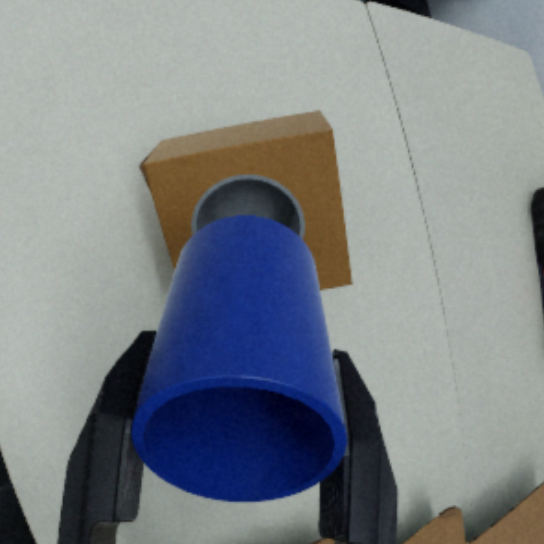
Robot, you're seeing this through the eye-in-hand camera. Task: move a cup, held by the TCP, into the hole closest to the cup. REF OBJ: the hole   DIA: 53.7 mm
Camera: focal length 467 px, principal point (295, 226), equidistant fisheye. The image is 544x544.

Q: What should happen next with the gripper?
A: Tilt the cup's rear end 2° toward the viewer, pivoting on its leading end. Move the cup 15.1 mm away from the viewer. Then slide it straight in.
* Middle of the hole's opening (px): (248, 228)
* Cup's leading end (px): (246, 278)
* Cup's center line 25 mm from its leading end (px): (243, 322)
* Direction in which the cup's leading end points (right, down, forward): [-0.06, -0.45, 0.89]
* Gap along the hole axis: 75.1 mm
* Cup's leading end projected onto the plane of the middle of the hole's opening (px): (248, 201)
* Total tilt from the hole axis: 2°
